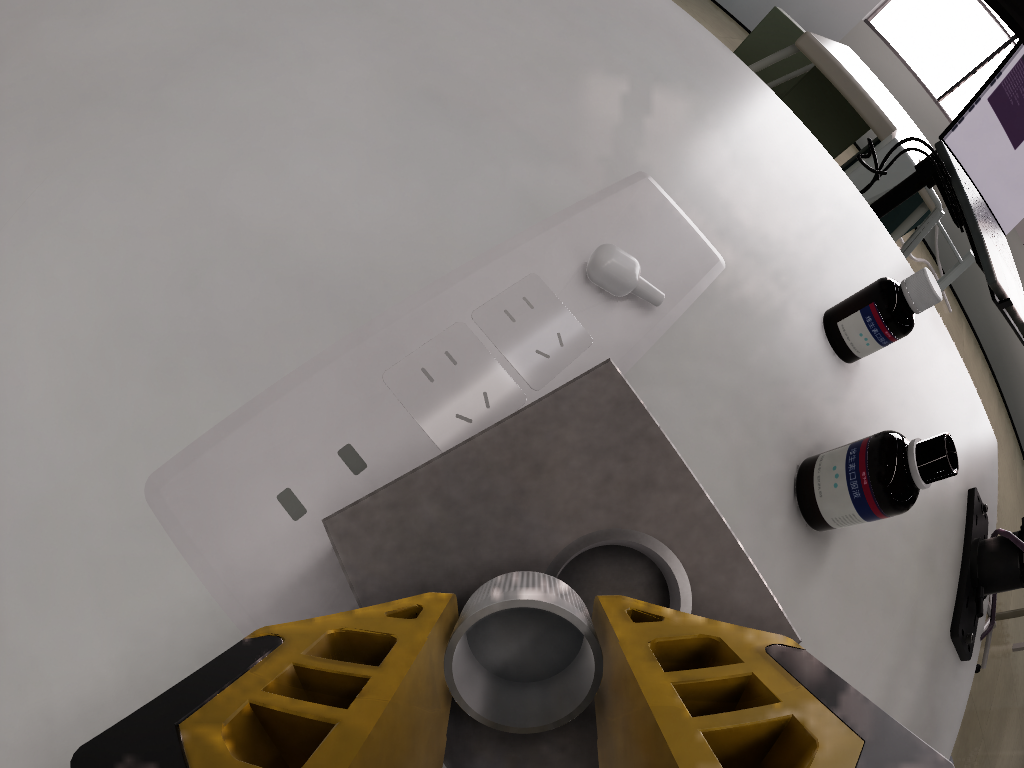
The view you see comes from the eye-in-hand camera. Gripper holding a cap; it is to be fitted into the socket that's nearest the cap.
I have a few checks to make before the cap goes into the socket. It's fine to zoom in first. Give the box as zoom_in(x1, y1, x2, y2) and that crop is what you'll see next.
zoom_in(320, 338, 750, 768)
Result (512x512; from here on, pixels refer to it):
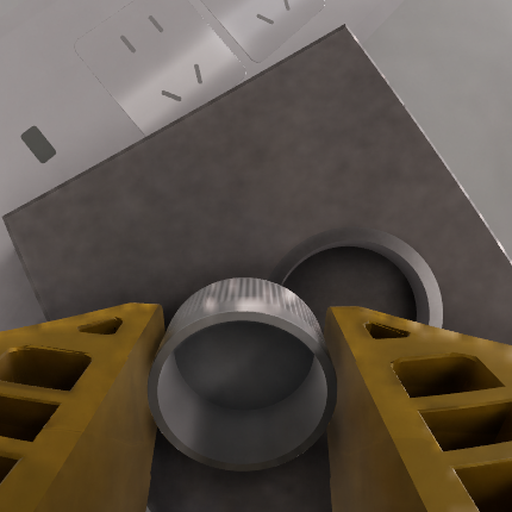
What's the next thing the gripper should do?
Swing the cap's back end 3° left and 18° up in the image, pivoting on its leading end. Shift the cap 19 mm right and 5 mm up in the image. Then push it straight in.
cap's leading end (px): (244, 347)
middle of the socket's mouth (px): (351, 317)
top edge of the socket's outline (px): (349, 240)
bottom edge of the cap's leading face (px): (244, 413)
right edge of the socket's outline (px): (429, 311)
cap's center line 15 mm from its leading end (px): (242, 383)
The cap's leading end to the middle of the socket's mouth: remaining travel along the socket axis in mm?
Can't tell exactly from nearly end-on: about 1 to 13 mm. A side view would help.
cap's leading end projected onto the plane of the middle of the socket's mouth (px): (246, 345)
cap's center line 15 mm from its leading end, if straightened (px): (236, 354)
